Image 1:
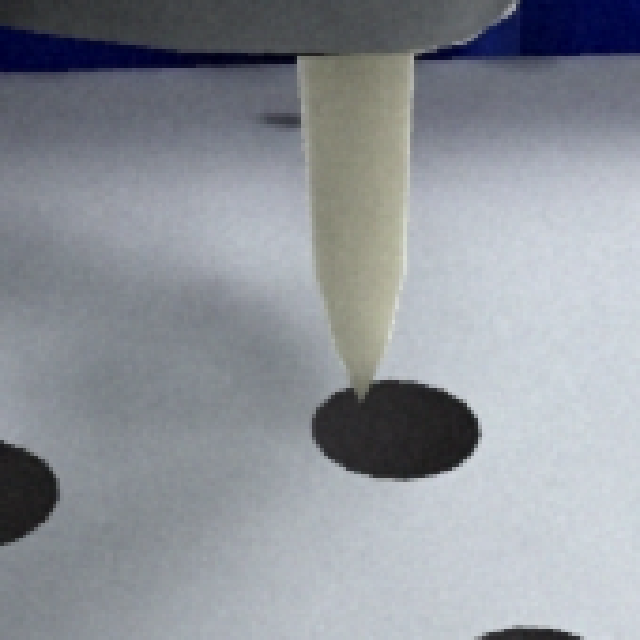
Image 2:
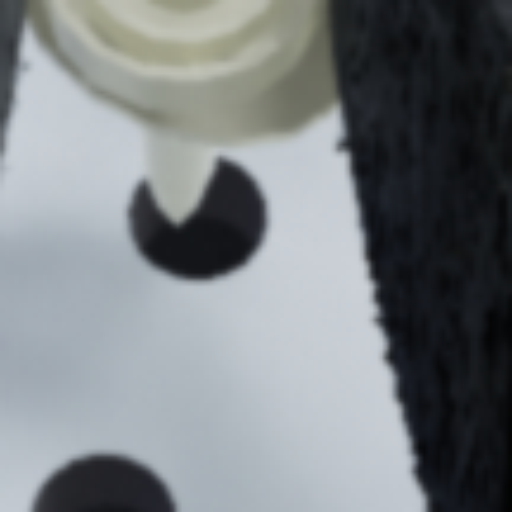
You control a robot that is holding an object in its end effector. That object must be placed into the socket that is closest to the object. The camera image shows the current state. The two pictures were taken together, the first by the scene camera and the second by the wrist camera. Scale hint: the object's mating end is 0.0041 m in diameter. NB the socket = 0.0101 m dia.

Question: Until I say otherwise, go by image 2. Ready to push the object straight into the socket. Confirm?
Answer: Yes. It's lined up and straight, so slide it straight in.
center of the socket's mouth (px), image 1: (397, 428)
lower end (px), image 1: (361, 403)
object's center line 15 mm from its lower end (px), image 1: (358, 213)
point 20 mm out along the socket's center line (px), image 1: (392, 170)
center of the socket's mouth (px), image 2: (198, 216)
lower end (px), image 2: (176, 226)
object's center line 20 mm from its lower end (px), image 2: (180, 96)
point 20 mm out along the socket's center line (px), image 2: (197, 88)
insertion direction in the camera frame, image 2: [0.00, 0.39, 0.92]
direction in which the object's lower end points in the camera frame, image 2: [-0.02, 0.40, 0.92]
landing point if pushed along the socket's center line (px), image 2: (176, 235)
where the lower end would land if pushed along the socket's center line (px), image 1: (362, 423)

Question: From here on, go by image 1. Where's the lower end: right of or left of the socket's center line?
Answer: left

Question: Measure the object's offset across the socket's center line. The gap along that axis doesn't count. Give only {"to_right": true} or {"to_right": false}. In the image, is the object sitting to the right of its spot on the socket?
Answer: {"to_right": false}
